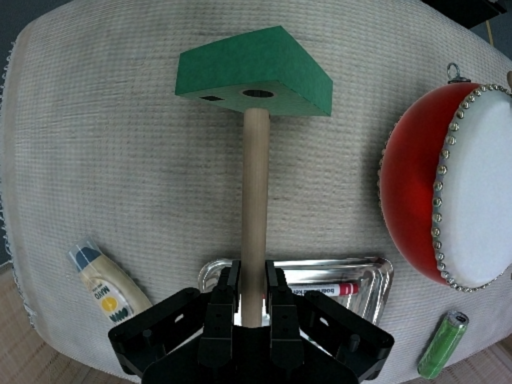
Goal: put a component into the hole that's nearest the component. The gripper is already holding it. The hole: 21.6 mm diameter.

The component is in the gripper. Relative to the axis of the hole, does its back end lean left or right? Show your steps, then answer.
Leading end at [257, 109]
50 mm back along its center line: [255, 186]
If it were straight, that would be at [250, 186]
The difference has a component of 4.3 px right
At about 1.54 px/mm, that's 4.3 / 1.54 = 2.8 mm
Its back end leans asin(2.8 / 50) = 3° that way, so its leading end points left
Final answer: Right
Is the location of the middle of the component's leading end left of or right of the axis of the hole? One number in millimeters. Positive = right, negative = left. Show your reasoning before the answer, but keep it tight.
Leading end at [257, 109], hole at [258, 93]
Gap along the axis ≈ 12.9 mm
Pushed straight in, it lands at [258, 90]
Its miss has a component of 0.4 px right
Scale that way ≈ 1.5 px/mm
Offset = 0.4 / 1.5 = 0.3 mm
Final answer: 0.3
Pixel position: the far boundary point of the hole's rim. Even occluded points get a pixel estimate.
[257, 97]
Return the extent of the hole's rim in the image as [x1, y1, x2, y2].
[242, 89, 273, 97]
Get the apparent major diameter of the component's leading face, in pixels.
26 px
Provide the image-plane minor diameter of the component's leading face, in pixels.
4 px
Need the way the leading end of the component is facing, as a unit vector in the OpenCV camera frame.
[0.03, -0.98, -0.17]
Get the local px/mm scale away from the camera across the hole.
0.3
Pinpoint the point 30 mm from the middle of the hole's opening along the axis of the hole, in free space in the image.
[254, 136]
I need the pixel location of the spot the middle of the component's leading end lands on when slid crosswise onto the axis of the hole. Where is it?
[256, 111]
